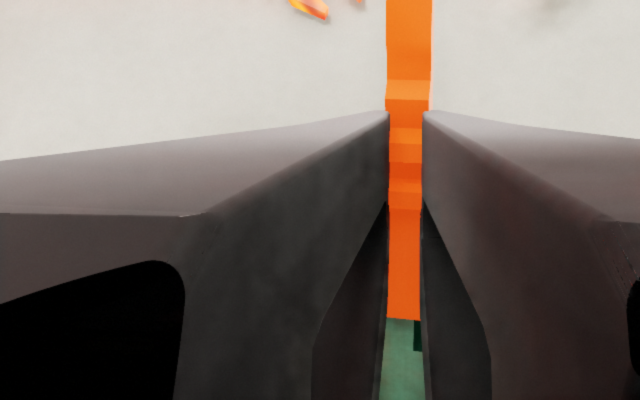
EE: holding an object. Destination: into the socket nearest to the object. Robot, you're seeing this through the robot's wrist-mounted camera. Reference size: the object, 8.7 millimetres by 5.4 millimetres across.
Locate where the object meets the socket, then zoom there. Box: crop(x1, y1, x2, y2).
crop(240, 100, 540, 400)
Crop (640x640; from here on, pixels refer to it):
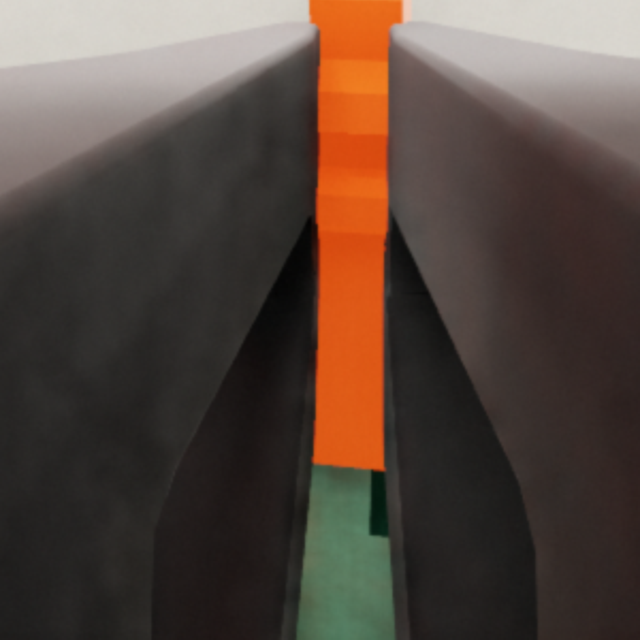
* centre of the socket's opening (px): [432, 489]
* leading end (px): [352, 459]
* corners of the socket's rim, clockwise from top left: [372, 436], [489, 448], [498, 550], [369, 535]
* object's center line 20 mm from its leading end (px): [356, 193]
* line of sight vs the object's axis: 55 degrees
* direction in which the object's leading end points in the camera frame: [0.04, 0.90, 0.43]
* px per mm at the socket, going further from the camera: 8.5
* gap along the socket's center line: 1.9 mm
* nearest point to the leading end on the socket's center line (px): [435, 466]
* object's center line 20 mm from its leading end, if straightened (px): [380, 193]
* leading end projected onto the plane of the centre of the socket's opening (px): [350, 482]
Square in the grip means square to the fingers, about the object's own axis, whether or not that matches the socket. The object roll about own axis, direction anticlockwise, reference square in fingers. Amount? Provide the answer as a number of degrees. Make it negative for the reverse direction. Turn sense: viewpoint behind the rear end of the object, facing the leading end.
-7
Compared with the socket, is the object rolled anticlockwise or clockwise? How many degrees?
6 degrees clockwise
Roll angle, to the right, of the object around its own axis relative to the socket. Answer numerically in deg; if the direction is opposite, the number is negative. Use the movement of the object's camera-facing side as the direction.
-6
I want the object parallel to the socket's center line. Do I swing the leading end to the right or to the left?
left
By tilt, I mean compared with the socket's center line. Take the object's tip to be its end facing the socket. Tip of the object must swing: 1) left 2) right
1
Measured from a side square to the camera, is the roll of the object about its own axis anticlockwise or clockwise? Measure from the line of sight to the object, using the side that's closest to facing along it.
clockwise
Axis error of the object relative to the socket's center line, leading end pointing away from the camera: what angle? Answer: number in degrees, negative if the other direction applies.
1
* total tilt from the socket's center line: 4 degrees
